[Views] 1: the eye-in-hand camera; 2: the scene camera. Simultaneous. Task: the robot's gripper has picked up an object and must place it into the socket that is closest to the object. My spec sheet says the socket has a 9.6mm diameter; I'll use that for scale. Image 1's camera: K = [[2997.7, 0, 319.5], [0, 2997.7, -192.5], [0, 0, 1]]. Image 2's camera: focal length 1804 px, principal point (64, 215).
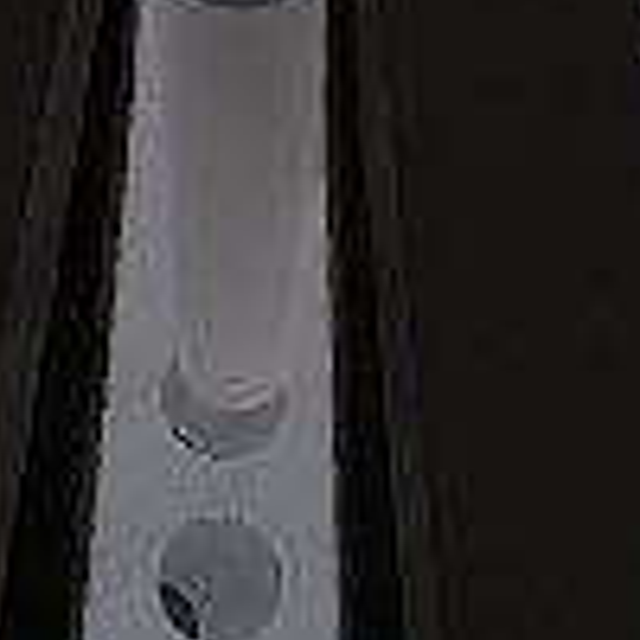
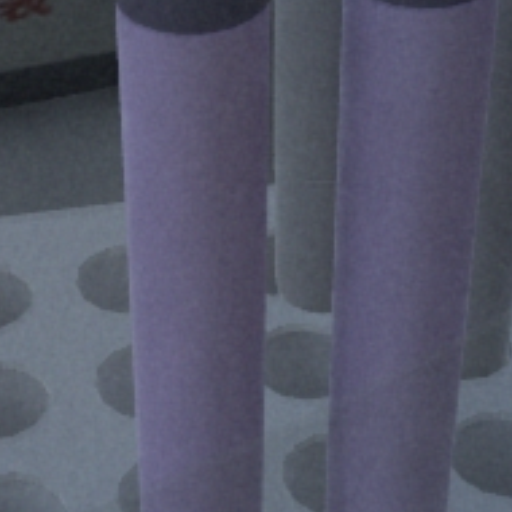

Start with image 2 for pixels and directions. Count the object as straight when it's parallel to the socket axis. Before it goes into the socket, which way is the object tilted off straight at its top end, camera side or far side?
Far side
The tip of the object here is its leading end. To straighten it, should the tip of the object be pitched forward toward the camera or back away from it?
The tip should be pitched back away from the camera.
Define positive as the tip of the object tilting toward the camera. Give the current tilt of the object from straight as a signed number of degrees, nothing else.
8.8
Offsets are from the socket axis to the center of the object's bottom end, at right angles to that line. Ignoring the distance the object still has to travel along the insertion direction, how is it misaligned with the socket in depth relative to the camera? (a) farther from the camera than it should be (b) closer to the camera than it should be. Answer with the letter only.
a
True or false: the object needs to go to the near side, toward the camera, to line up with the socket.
True
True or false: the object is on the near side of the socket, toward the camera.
False
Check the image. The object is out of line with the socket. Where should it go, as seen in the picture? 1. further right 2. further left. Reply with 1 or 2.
2
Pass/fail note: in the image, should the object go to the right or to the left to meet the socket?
To the left
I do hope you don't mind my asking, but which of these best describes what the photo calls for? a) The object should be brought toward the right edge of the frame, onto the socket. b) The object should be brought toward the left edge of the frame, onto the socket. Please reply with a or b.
b
